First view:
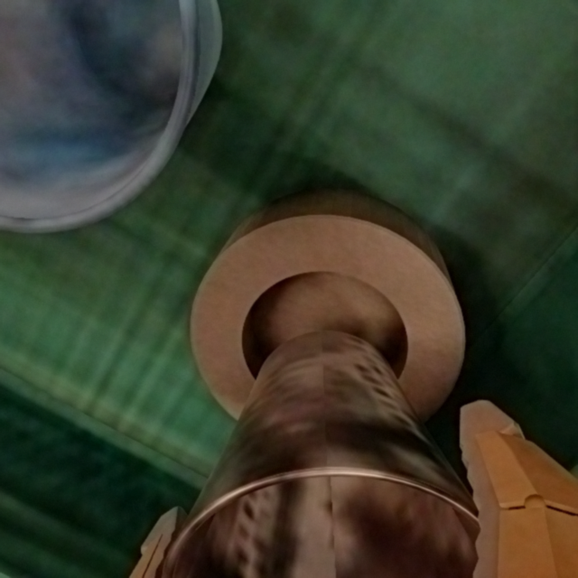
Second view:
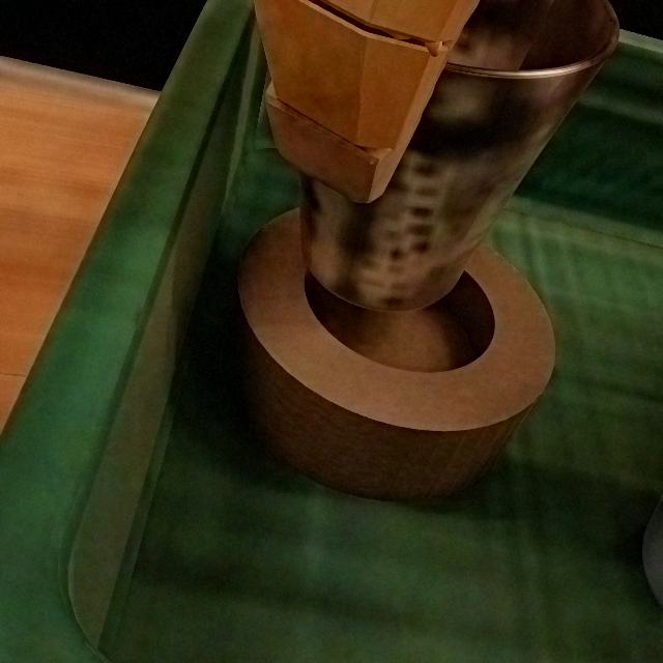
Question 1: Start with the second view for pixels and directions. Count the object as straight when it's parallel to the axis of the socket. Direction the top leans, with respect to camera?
Toward the camera.
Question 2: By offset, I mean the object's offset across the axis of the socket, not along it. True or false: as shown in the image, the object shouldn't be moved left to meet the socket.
True
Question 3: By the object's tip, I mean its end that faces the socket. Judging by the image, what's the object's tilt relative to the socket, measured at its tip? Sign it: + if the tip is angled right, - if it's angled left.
3°
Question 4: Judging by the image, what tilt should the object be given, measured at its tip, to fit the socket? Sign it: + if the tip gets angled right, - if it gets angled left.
-3°
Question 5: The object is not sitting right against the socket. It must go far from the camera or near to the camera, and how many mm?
Near to the camera, by 8.5 mm.
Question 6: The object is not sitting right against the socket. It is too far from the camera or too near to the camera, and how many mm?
Too far from the camera, by 8.5 mm.
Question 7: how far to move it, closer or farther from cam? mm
closer, 8.5 mm
